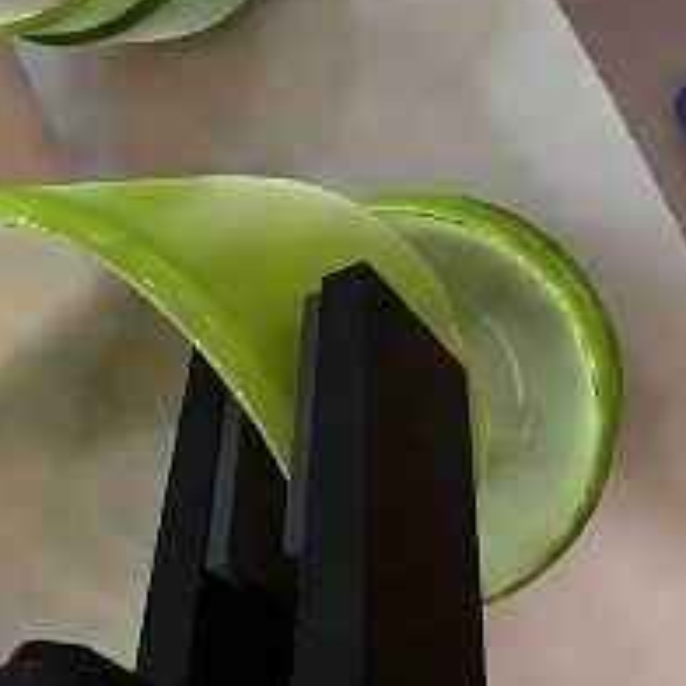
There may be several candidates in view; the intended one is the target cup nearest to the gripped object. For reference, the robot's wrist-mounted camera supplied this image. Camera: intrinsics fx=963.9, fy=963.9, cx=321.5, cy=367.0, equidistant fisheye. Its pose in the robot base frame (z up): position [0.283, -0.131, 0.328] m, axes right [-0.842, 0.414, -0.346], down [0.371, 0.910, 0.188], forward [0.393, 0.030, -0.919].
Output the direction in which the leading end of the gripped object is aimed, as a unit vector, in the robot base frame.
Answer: [-0.24, -0.07, -0.97]
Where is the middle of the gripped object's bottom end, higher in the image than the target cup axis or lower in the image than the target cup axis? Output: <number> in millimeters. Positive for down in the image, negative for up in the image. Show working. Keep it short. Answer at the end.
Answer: Leading end at [286, 393], target cup at [391, 419]
Gap along the axis ≈ 43.7 mm
Pushed straight in, it lands at [353, 356]
Its miss has a component of 60.6 px up in the image
Scale that way ≈ 3.91 px/mm
Offset = 60.6 / 3.91 = 15.5 mm
Final answer: -15.5
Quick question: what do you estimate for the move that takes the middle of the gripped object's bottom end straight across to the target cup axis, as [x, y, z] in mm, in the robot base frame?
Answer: [-2.2, 18.4, 0.0]
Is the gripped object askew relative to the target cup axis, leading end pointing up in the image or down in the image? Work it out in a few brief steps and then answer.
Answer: Leading end at [286, 393]
50 mm back along its center line: [128, 497]
If it were straight, that would be at [169, 458]
The difference has a component of 47.8 px down in the image
At about 5.73 px/mm, that's 47.8 / 5.73 = 8.3 mm
Its tail end leans asin(8.3 / 50) = 10° that way, so its leading end points up in the image
Final answer: up
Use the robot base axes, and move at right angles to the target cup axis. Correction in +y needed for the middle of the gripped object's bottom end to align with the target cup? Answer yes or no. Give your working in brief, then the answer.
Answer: Move right ≈ 10.1 mm, along [-0.90, 0.44, 0.00]
Move down in the image ≈ 15.5 mm, along [0.44, 0.90, 0.00]
y: 10.1 × 0.44 + 15.5 × 0.9 = 18.4 mm
Final answer: yes
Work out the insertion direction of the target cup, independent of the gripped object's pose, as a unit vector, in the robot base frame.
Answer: [0.00, 0.00, -1.00]
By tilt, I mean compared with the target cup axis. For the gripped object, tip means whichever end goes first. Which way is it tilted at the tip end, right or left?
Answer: right
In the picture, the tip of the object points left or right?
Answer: right
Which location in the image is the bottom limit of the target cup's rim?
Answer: [386, 607]
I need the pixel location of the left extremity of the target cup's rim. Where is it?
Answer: [205, 402]
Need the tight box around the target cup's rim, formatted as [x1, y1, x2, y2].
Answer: [206, 214, 597, 608]
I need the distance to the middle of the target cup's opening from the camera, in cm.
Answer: 24.1 cm
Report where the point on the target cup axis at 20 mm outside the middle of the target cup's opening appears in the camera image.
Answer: [366, 440]
